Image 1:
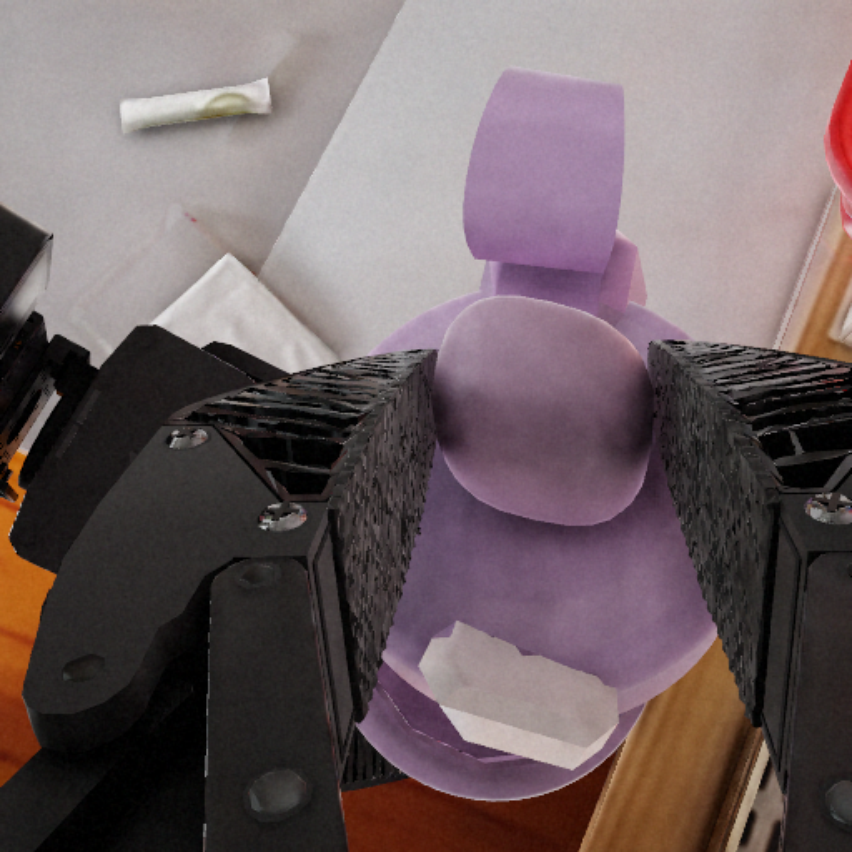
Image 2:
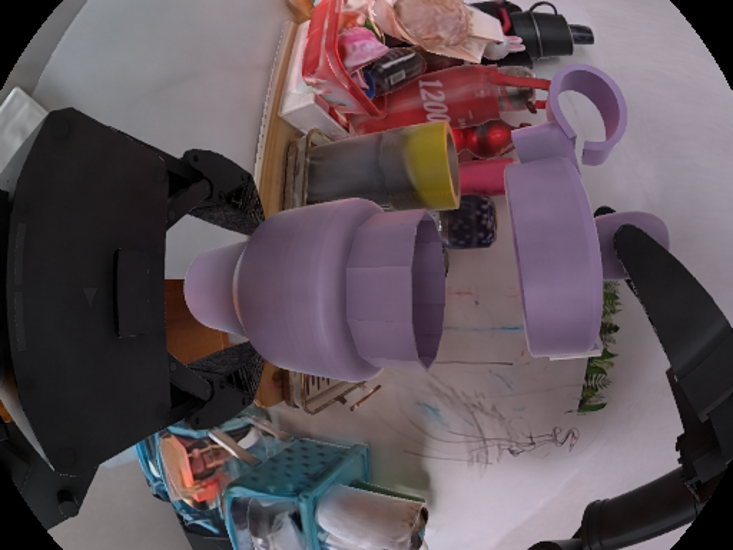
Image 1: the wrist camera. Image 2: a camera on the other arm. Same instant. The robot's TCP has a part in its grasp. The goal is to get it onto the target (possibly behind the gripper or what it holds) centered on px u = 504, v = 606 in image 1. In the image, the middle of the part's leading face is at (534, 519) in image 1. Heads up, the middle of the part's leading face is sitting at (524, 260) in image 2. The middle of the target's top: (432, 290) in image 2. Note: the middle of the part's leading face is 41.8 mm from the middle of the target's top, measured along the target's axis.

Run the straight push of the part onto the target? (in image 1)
No. Tilt the part's tail end 8° right and 10° down in the image, pivoting on its leading end. Move the part 2.7 mm left and 12.4 mm down in the image. Then slide it straight on.
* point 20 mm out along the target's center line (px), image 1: (512, 596)
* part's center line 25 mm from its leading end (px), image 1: (530, 466)
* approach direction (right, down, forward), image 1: [-0.01, 0.30, 0.95]
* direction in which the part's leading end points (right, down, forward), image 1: [0.13, 0.46, 0.88]
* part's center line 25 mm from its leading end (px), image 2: (580, 251)
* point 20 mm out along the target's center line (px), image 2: (476, 290)
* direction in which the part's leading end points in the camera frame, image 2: [-0.79, 0.12, 0.59]
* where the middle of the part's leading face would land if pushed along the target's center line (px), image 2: (430, 262)
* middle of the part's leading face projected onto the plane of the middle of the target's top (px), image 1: (514, 555)
